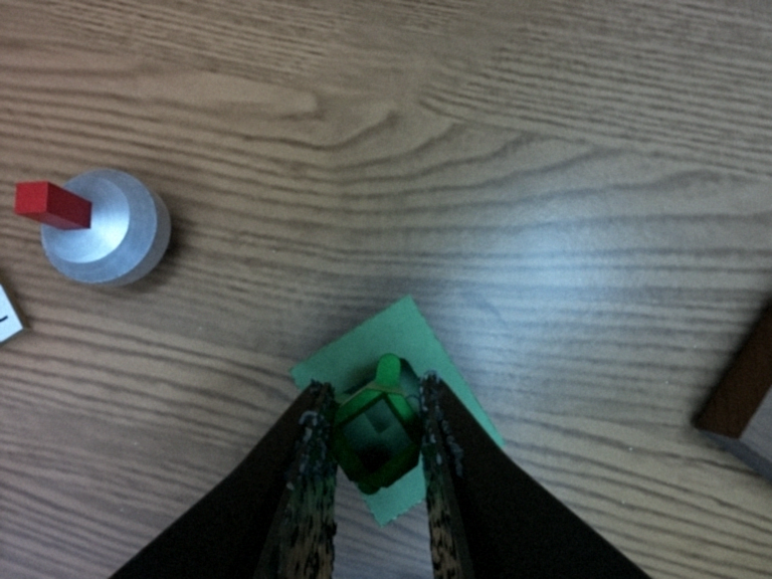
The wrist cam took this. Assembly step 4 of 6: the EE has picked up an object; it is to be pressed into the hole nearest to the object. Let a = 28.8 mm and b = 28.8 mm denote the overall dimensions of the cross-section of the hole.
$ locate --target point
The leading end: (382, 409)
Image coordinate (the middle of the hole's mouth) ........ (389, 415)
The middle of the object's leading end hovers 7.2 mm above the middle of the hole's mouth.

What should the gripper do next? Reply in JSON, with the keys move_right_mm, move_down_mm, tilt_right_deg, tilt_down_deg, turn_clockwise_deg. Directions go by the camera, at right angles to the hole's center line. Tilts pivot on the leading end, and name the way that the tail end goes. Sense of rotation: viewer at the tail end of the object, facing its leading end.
{"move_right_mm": 2.2, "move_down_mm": 2.9, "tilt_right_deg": 0, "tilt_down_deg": 2, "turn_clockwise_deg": 3}
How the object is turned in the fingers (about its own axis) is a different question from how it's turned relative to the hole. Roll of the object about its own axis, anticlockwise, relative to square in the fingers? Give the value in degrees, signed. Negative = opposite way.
32
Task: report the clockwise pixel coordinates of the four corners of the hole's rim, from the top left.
(329, 401), (403, 353), (451, 430), (375, 480)
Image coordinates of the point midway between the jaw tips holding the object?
(377, 398)
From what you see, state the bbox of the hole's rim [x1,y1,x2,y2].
[329, 353, 451, 480]
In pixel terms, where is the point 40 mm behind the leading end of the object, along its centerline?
(377, 432)
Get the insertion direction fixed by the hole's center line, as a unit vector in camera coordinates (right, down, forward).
[0.02, 0.14, 0.99]
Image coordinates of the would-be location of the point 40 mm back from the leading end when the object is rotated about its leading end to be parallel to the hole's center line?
(376, 439)
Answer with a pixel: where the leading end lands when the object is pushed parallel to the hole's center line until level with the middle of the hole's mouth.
(383, 406)
